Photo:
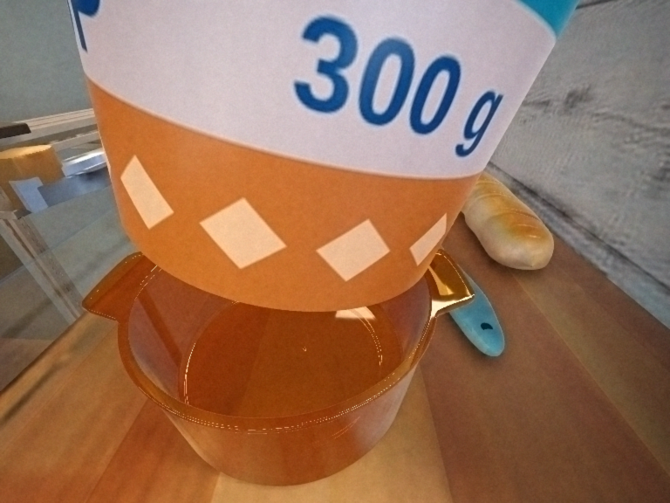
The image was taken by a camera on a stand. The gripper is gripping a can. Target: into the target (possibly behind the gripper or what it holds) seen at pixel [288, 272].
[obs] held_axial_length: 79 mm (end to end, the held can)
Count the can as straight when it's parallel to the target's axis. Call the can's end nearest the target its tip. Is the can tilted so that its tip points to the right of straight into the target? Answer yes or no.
no
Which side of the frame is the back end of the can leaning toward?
Right
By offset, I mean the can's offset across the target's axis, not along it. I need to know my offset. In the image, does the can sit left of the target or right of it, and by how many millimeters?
Right of it, 3.2 mm
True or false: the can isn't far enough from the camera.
True
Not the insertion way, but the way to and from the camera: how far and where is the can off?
5.2 mm too close to the camera
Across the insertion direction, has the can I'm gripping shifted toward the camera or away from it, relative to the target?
It has shifted toward the camera.
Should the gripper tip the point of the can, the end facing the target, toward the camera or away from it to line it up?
Toward the camera
